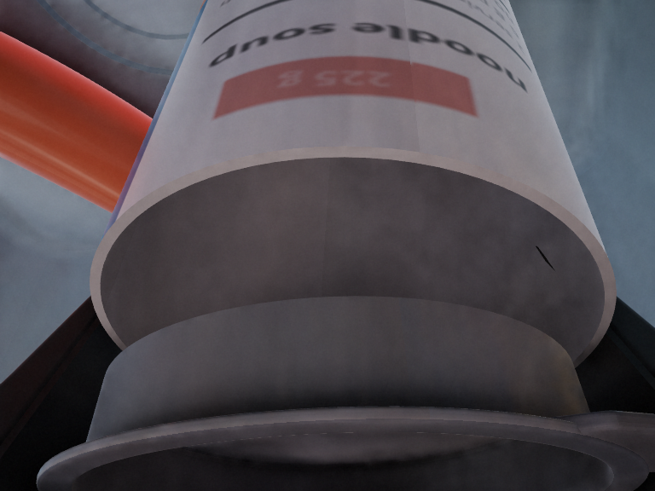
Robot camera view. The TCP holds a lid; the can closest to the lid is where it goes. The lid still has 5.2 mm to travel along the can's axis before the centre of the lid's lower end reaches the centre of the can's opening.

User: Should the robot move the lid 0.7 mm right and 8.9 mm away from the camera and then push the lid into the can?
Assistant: No. That move goes the wrong way. Tilt the lid's back end 4° left and 4° towards the camera, pivoting on its leading end. Shift the lid 0.7 mm right and 8.9 mm towards the camera. Then guide it straight in.
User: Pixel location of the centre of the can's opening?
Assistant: (345, 339)
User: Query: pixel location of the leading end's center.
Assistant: (338, 406)
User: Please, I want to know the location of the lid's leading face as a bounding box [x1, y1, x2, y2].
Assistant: [103, 293, 573, 460]
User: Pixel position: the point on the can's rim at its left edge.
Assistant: (112, 331)
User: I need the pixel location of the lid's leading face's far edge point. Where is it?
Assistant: (337, 460)
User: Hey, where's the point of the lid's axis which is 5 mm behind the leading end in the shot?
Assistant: (339, 445)
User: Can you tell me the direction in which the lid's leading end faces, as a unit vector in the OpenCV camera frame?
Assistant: [-0.02, -0.81, 0.59]
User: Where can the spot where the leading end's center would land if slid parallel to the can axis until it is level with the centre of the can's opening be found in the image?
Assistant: (339, 370)
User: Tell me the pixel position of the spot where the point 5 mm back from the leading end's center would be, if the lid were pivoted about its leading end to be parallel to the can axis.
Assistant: (337, 444)
